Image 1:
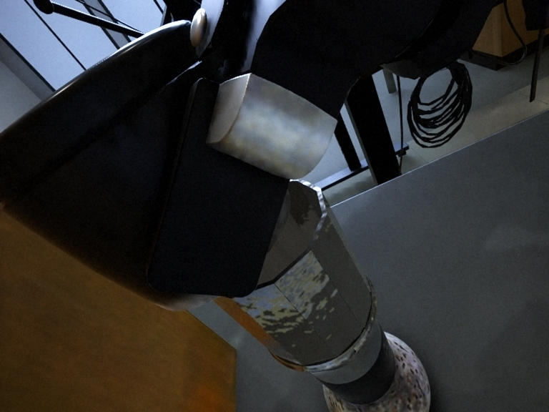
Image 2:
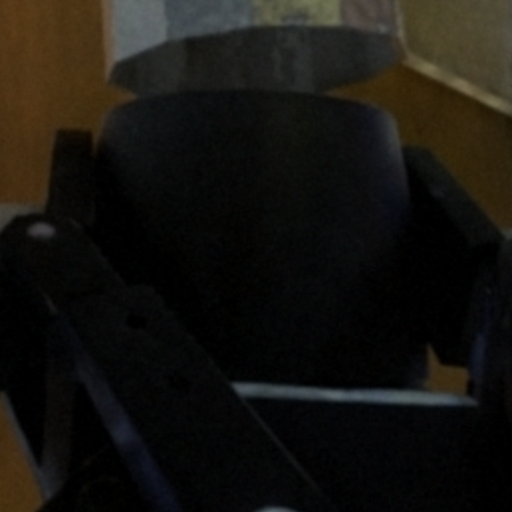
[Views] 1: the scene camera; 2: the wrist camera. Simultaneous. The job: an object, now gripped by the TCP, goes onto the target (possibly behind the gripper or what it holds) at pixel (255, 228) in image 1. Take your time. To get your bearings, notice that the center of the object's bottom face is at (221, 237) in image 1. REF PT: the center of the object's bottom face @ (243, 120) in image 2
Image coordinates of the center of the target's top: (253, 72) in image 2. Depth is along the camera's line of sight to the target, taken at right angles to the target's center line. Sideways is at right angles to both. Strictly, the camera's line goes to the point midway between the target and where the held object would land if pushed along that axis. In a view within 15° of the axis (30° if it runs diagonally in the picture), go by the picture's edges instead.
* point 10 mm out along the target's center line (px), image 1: (239, 207)
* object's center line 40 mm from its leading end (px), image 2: (244, 353)
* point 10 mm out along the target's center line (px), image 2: (259, 129)
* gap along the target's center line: 6.2 mm
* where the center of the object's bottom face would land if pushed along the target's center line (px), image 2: (240, 87)
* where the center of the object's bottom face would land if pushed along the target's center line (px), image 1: (231, 249)
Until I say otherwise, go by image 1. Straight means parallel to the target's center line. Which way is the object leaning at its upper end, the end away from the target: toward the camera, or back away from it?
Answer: Back away from it
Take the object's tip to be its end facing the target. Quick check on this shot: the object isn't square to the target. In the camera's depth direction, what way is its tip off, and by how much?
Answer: Toward the camera, 5°
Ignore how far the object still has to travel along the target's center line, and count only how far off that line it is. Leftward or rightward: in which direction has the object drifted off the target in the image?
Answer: Leftward
